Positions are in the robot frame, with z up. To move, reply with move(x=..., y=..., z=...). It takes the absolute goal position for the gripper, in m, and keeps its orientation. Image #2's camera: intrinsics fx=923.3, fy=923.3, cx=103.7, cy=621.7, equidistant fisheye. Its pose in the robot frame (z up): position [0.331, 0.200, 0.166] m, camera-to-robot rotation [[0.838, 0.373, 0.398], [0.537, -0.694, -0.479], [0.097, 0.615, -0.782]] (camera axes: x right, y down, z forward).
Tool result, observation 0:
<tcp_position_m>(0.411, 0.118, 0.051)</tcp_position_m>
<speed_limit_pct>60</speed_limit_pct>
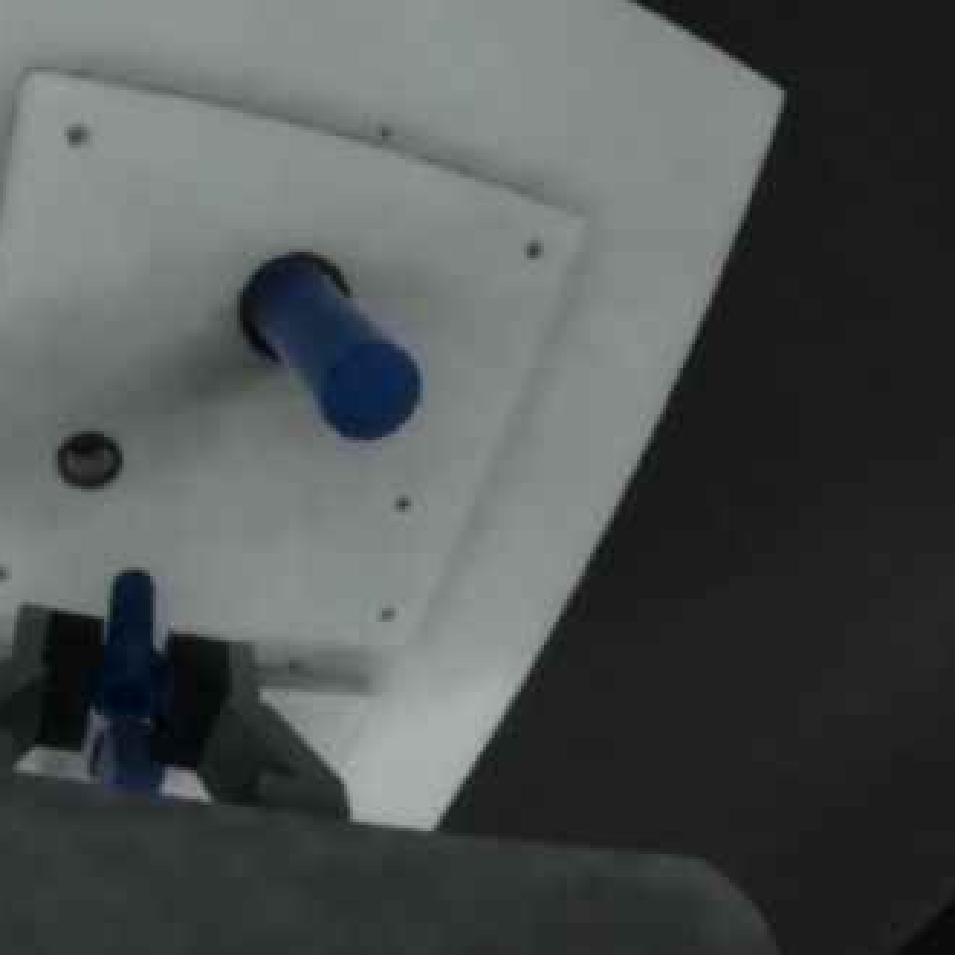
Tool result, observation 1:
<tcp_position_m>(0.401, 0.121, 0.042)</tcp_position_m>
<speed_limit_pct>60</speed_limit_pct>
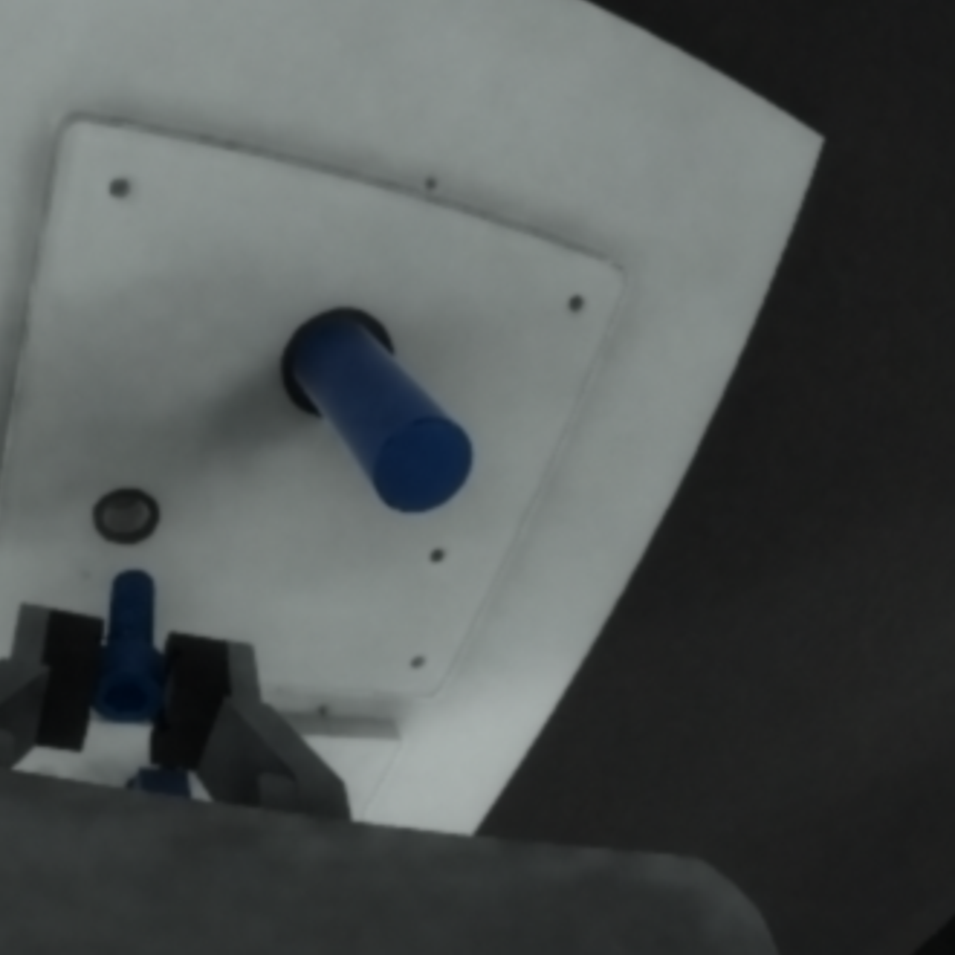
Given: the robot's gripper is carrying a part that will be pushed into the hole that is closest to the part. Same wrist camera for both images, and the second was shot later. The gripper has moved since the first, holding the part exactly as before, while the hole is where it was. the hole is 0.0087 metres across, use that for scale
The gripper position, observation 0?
(0.411, 0.118, 0.051)
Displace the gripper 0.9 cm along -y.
move(x=0.401, y=0.112, z=0.042)
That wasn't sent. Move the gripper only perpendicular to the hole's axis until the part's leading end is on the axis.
move(x=0.396, y=0.129, z=0.042)
